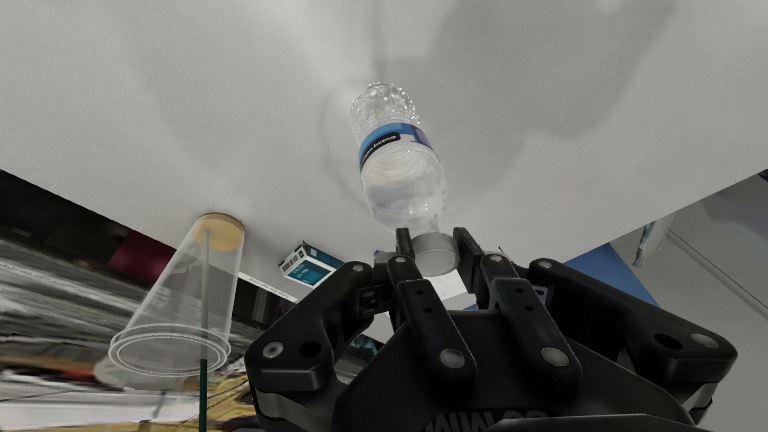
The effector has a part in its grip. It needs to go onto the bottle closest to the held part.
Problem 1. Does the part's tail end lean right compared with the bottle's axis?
no

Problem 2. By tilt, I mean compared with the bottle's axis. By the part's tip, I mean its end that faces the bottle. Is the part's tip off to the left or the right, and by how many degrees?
The right, 8.3°

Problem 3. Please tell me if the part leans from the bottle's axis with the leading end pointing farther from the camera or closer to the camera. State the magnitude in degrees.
closer, 4.1°

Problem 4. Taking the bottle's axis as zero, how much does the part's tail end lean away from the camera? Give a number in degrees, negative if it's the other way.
4.1

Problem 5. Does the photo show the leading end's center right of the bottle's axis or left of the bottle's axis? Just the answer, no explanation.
right

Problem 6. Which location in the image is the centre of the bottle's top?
(422, 241)

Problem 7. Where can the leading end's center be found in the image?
(431, 246)

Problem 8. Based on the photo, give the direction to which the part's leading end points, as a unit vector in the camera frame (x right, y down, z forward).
[-0.02, -0.76, 0.65]

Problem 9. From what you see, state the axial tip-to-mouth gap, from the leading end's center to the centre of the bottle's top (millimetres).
7.5 mm

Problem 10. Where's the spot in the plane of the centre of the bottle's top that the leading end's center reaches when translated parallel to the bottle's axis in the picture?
(427, 237)

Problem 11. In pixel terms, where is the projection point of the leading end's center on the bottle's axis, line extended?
(425, 250)

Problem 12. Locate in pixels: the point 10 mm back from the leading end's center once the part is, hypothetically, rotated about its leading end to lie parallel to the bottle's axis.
(435, 260)
